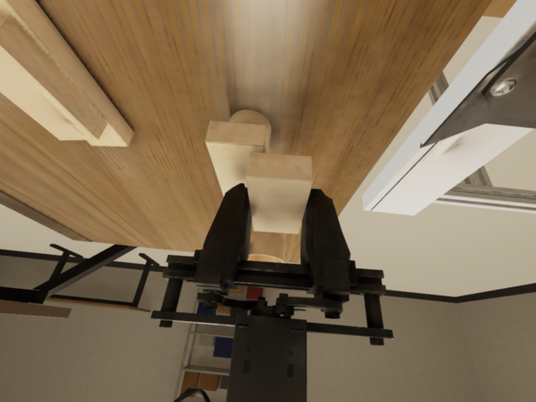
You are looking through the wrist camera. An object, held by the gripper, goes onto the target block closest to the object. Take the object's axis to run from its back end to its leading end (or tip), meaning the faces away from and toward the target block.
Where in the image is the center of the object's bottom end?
(278, 189)
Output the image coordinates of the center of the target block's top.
(241, 178)
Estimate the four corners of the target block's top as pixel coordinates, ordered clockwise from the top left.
(202, 140), (265, 144), (267, 204), (224, 201)
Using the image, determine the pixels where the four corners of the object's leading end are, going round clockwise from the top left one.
(249, 151), (312, 155), (298, 215), (255, 212)
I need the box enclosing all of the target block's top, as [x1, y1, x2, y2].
[202, 140, 267, 204]
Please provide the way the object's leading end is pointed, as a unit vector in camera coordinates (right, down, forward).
[0.08, -0.86, 0.50]
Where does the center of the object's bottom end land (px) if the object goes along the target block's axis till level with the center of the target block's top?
(279, 179)
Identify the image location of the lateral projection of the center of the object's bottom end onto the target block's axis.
(239, 187)
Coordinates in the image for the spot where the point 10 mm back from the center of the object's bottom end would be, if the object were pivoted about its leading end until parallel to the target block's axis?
(277, 204)
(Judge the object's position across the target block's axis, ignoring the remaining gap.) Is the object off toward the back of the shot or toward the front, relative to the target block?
Toward the front
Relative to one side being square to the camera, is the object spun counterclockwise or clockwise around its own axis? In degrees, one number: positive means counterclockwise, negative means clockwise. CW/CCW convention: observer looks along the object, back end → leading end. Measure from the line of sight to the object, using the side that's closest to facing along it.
0.1
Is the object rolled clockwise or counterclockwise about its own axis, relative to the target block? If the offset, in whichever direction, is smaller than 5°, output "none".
none
